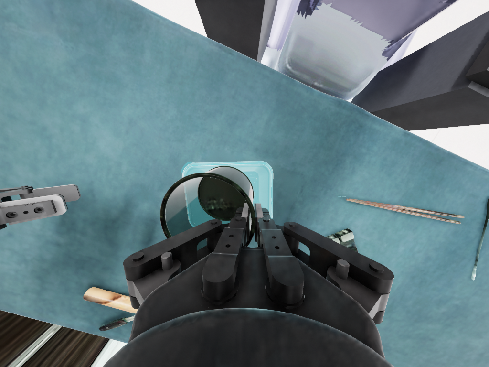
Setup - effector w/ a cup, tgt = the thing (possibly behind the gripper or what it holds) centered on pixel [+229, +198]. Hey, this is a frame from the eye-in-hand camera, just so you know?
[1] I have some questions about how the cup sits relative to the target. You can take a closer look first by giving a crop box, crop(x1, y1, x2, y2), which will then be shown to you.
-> crop(170, 140, 290, 260)
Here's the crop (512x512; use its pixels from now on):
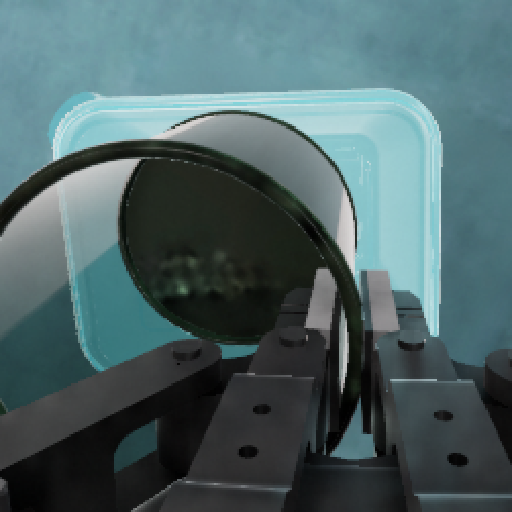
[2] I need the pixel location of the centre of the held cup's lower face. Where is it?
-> [237, 230]
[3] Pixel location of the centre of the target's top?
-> [252, 249]
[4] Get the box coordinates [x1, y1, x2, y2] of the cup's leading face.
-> [120, 110, 356, 341]
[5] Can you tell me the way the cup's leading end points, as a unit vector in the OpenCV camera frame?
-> [0.06, -0.20, 0.98]
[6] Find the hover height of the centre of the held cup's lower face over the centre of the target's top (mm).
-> 12.3 mm
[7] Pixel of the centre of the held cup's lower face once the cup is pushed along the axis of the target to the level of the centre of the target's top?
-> [241, 219]
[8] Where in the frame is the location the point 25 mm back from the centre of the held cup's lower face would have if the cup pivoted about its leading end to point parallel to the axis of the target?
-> [227, 254]
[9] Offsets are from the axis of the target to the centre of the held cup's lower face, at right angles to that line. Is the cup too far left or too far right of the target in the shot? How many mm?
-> Left, 7.3 mm
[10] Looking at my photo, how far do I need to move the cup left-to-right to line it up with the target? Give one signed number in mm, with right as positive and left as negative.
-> +7.3 mm
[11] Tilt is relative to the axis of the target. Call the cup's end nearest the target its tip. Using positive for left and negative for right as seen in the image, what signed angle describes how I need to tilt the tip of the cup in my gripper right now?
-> 4.0°
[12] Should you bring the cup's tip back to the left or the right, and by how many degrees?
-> The left, 4.0°
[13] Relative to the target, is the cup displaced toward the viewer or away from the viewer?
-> Toward the viewer
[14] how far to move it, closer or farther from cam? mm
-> farther, 9.8 mm
